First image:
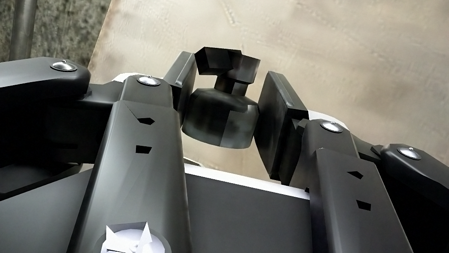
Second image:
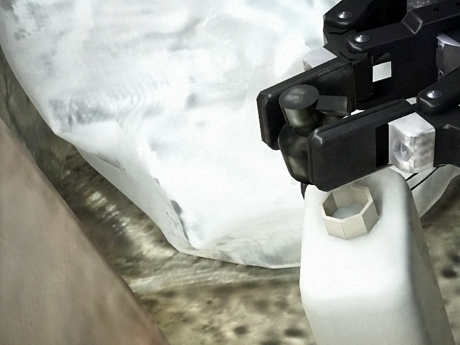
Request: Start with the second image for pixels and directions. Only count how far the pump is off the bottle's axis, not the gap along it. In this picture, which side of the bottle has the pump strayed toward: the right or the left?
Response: It has strayed toward the left.
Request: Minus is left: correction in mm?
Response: 3 mm
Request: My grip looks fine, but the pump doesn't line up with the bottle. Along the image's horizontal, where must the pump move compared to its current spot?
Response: To the right of it.
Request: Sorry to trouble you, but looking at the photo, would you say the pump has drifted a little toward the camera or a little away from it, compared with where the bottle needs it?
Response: away
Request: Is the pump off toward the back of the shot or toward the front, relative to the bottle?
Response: Toward the back
